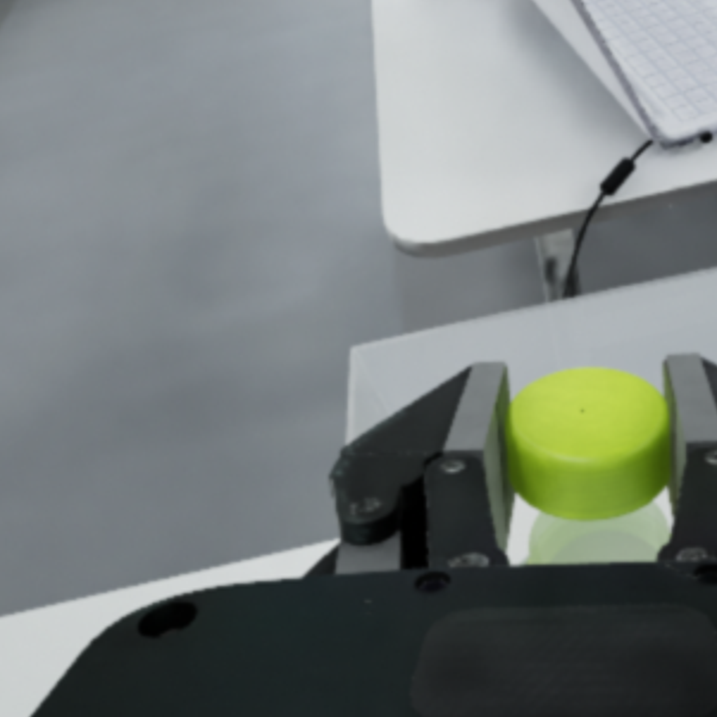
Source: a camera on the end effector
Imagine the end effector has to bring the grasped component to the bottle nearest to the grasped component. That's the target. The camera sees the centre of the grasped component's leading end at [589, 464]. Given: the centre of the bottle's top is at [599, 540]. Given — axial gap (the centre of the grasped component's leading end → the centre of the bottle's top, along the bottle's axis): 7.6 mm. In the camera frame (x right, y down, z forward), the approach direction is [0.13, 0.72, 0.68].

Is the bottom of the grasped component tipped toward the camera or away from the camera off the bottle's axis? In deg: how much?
toward, 15°
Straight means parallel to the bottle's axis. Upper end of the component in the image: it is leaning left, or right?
right
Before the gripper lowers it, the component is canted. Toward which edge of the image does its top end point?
Right
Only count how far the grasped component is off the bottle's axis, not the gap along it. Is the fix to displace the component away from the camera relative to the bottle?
No
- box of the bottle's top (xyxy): [530, 479, 670, 608]
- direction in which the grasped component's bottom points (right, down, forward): [0.07, 0.88, 0.47]
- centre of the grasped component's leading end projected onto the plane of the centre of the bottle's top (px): [593, 487]
